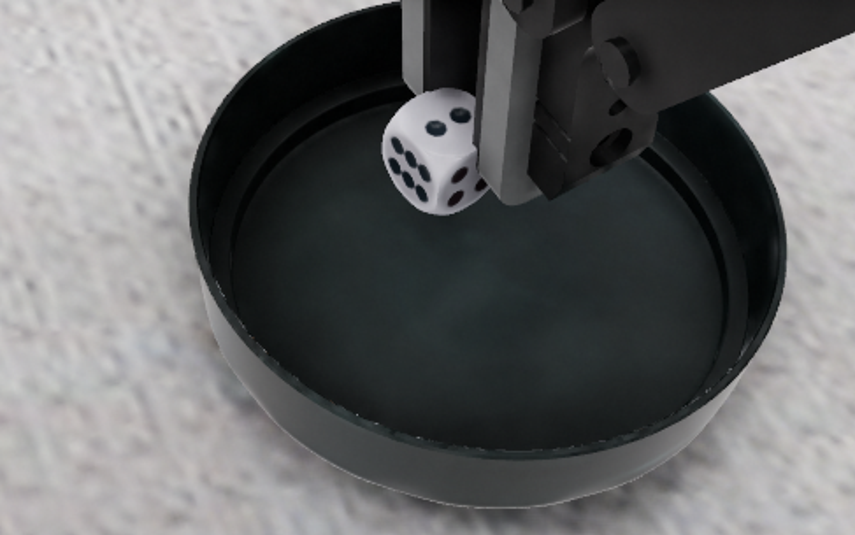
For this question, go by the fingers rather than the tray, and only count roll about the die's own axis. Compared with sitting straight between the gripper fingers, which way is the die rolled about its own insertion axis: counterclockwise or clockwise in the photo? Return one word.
counterclockwise

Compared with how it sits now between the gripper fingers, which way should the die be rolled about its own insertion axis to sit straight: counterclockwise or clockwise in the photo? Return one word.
clockwise

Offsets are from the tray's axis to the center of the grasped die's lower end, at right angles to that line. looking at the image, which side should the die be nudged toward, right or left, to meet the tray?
right
